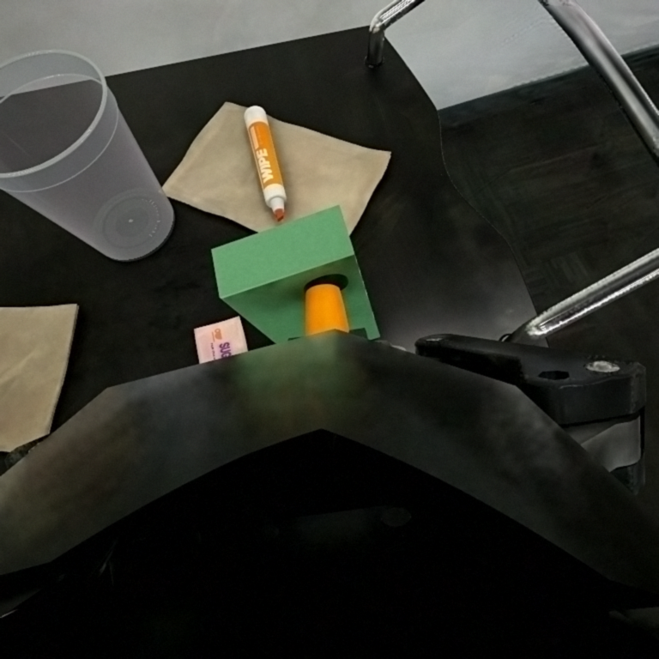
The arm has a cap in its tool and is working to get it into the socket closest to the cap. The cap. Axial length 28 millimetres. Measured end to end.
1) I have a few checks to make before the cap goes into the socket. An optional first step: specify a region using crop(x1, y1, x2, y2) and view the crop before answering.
crop(260, 240, 360, 340)
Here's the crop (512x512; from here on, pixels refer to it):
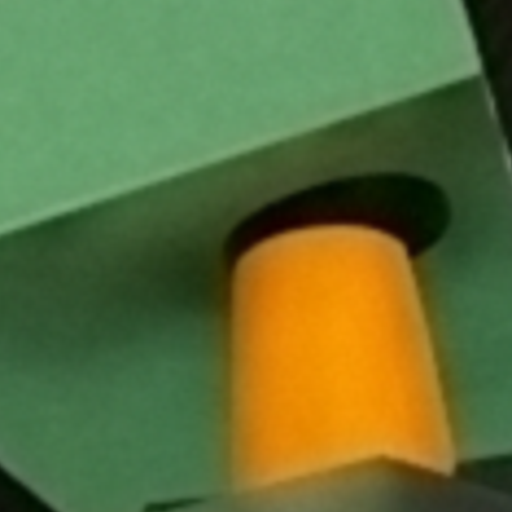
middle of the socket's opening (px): (337, 236)
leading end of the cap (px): (319, 259)
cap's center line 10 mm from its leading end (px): (332, 368)
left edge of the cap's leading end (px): (232, 272)
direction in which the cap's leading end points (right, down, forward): [-0.11, -0.95, 0.30]
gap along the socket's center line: 3 mm
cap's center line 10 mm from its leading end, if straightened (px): (348, 363)
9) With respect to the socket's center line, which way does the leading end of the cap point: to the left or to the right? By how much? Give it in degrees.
7.8° right
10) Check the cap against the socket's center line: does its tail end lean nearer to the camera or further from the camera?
further
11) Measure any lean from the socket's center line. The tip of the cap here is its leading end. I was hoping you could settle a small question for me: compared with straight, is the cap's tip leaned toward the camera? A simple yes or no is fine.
Yes
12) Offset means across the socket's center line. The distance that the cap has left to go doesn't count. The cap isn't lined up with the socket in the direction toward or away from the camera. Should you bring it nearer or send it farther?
Farther
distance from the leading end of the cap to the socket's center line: 4 mm
